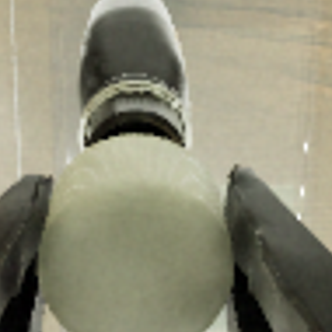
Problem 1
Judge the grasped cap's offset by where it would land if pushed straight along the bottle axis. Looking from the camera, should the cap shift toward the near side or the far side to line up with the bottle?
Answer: Far side

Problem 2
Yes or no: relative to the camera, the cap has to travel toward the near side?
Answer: No
